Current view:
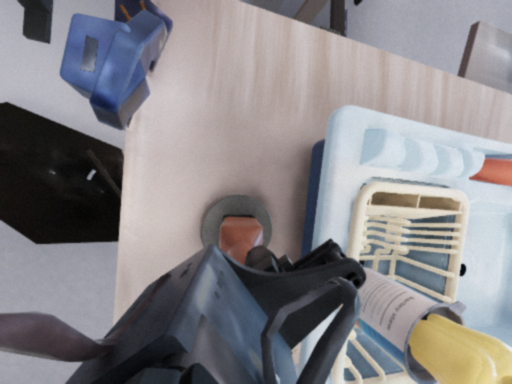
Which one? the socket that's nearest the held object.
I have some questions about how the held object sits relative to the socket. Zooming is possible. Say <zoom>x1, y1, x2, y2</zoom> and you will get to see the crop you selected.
<zoom>180, 170, 300, 290</zoom>
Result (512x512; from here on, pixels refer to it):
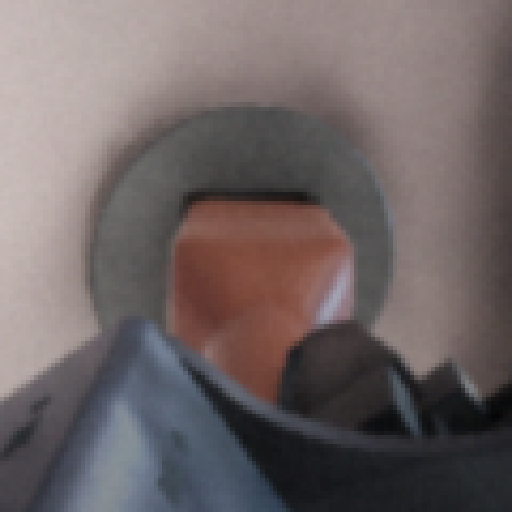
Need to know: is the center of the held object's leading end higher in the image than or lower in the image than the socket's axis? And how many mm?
0 mm
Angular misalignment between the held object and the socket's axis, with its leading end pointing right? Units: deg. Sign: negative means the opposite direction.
13
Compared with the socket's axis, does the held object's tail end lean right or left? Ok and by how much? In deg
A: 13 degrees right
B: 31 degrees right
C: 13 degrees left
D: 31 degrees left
C
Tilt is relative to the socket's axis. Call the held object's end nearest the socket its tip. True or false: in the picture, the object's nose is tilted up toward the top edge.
True
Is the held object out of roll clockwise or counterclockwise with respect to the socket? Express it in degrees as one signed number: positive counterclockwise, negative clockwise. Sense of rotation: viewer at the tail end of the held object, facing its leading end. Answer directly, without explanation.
2
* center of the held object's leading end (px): [256, 268]
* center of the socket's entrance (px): [249, 260]
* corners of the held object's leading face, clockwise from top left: [186, 197], [332, 202], [324, 337], [181, 334]
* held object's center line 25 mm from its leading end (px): [258, 302]
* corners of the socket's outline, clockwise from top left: [182, 188], [323, 192], [313, 329], [172, 331]
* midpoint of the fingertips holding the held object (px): [276, 441]
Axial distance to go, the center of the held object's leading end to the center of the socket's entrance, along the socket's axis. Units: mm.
Can't tell exactly at this size: about 0 to 24 mm. A closer look would settle it.
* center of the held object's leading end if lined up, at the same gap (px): [257, 267]
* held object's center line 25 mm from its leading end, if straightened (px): [286, 295]
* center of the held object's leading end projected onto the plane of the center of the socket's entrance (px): [249, 261]
